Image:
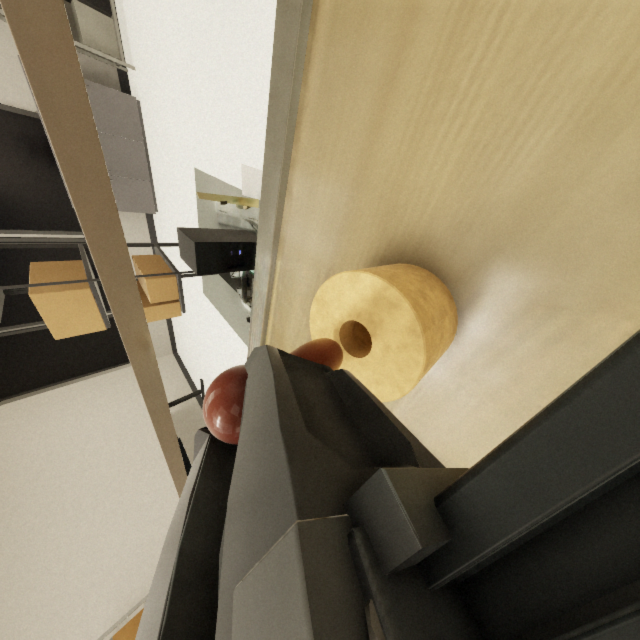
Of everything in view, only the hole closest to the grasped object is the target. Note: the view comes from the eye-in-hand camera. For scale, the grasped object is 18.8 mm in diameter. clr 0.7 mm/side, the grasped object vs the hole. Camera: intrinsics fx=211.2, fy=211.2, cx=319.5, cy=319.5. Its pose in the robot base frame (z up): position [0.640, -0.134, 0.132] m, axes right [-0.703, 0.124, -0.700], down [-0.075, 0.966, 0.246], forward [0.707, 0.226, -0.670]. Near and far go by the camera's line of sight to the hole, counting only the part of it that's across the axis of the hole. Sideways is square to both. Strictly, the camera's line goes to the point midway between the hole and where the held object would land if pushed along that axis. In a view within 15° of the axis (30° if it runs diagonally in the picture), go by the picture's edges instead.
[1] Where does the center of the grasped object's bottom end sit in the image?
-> (328, 354)
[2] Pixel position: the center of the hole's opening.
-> (354, 339)
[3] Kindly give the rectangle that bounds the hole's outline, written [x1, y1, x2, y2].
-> [339, 320, 371, 358]
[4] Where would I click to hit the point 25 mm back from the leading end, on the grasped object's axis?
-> (308, 365)
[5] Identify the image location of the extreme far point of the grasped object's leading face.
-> (315, 360)
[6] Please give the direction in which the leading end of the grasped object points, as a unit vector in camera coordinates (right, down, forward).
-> [0.37, -0.04, 0.93]
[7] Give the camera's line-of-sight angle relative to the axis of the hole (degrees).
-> 41
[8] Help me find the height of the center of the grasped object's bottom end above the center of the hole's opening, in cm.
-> 1.00
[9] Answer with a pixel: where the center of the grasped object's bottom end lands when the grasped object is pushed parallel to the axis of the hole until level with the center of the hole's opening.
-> (340, 347)
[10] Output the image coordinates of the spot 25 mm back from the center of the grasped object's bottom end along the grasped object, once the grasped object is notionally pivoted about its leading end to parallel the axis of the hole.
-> (290, 373)
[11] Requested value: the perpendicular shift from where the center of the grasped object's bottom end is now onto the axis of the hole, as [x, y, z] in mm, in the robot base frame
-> [-10.2, -6.4, 0.0]
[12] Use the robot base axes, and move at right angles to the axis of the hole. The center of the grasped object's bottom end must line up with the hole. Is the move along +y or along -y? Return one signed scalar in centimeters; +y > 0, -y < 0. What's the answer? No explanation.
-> -0.64
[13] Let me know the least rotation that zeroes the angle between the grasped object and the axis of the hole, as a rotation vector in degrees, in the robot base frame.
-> [-13, 24, 0]
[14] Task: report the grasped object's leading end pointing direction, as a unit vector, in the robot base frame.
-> [0.40, 0.22, -0.89]
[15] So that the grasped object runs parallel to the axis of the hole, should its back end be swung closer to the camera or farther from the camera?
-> farther
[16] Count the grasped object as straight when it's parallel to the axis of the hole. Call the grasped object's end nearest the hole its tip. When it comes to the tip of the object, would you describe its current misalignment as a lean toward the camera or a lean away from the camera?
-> Away
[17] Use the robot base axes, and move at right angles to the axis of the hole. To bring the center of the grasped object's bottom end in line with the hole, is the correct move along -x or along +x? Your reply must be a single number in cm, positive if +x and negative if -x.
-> -1.02
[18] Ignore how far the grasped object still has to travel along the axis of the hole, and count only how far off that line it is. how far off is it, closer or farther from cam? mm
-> farther, 12.1 mm
